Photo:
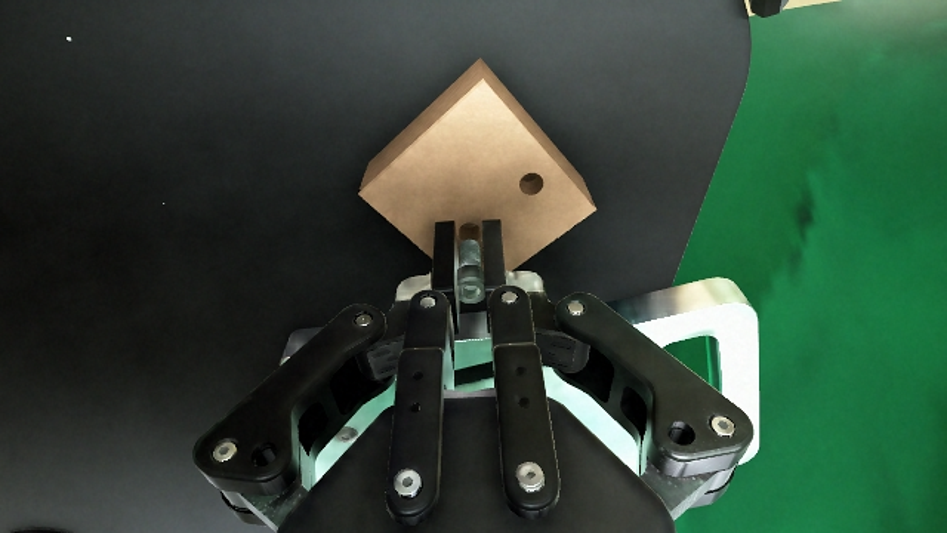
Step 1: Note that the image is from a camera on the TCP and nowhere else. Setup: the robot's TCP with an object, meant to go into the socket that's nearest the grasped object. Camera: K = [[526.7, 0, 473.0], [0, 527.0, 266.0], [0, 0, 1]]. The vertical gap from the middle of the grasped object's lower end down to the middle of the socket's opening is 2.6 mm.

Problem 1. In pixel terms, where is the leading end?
(469, 247)

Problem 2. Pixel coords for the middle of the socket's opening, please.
(469, 232)

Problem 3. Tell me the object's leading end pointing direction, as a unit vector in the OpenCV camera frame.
[-0.02, -0.65, 0.76]

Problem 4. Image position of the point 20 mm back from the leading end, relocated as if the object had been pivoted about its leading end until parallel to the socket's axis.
(470, 277)

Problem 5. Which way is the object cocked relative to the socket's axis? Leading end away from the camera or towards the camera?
towards

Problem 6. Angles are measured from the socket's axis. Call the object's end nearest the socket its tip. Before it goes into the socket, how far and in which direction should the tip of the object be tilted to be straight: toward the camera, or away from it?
6° away from the camera

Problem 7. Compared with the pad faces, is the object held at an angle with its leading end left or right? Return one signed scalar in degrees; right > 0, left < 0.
0

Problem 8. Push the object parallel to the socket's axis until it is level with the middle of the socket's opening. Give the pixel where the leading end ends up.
(469, 243)

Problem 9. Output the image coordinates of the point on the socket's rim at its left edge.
(458, 233)

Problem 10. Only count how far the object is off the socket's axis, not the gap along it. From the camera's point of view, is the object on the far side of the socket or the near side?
The far side

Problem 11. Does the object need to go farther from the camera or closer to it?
Closer to the camera, by 4.9 mm.
